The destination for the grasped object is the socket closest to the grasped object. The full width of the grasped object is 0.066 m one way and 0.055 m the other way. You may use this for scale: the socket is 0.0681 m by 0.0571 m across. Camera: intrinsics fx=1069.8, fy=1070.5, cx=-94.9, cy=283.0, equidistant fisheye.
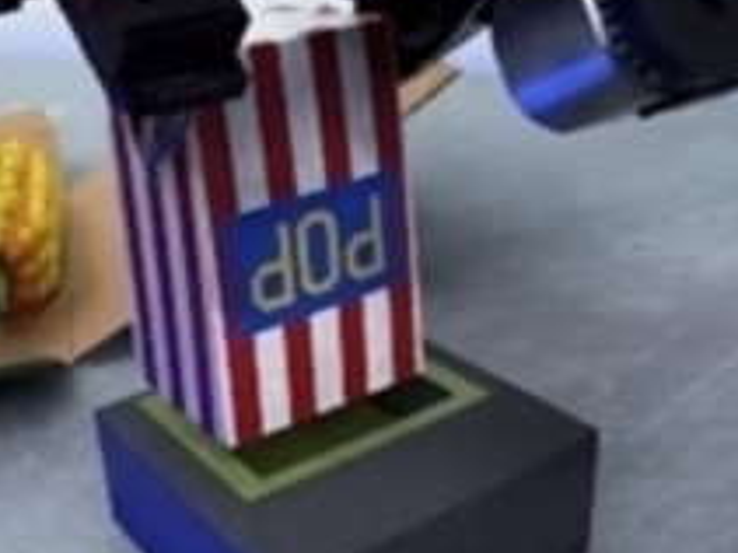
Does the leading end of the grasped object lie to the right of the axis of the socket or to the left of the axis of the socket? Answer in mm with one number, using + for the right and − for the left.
-9

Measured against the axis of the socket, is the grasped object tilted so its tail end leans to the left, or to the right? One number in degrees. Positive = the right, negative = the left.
+1
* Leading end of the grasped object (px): (277, 374)
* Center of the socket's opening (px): (309, 398)
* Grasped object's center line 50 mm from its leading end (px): (262, 211)
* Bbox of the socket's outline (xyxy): [167, 333, 457, 479]
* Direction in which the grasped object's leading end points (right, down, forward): [0.21, 0.92, 0.32]
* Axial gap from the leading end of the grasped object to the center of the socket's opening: 10 mm
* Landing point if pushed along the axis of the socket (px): (280, 404)
